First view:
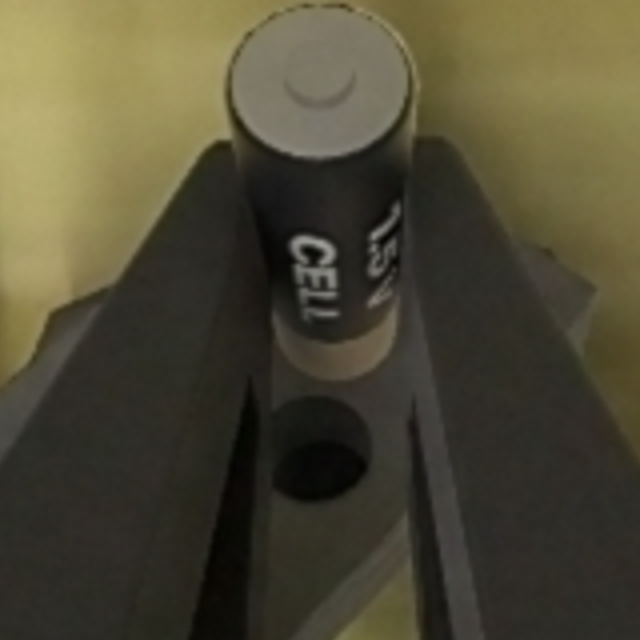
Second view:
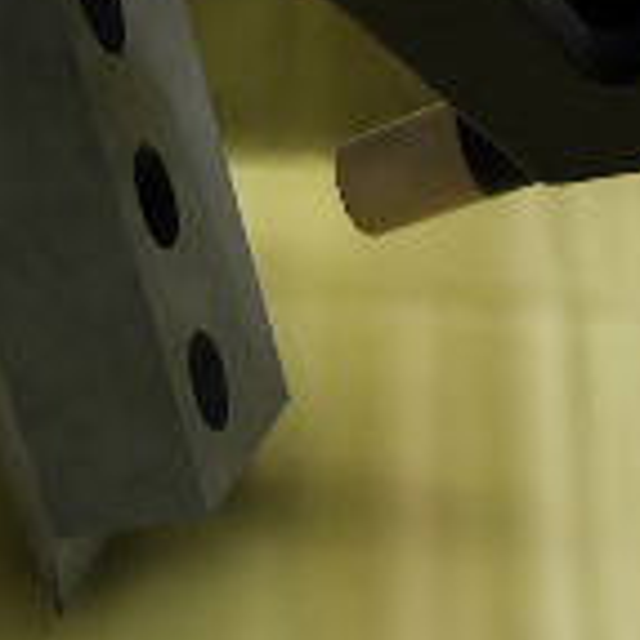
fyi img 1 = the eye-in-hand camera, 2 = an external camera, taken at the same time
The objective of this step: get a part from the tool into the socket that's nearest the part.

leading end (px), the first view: (335, 325)
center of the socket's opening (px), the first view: (313, 448)
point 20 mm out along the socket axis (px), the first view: (295, 365)
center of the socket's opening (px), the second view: (156, 196)
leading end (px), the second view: (356, 191)
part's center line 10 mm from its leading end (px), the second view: (455, 155)
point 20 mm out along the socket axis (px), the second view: (342, 143)
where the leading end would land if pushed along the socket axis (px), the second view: (169, 241)
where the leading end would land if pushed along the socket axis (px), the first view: (347, 414)
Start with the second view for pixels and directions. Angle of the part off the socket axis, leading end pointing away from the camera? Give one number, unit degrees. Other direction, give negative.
9
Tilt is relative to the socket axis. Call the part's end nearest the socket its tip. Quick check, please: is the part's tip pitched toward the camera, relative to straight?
No
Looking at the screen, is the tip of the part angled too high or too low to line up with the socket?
Too low
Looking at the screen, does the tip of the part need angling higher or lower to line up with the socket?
Higher
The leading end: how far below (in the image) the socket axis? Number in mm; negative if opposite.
5.1
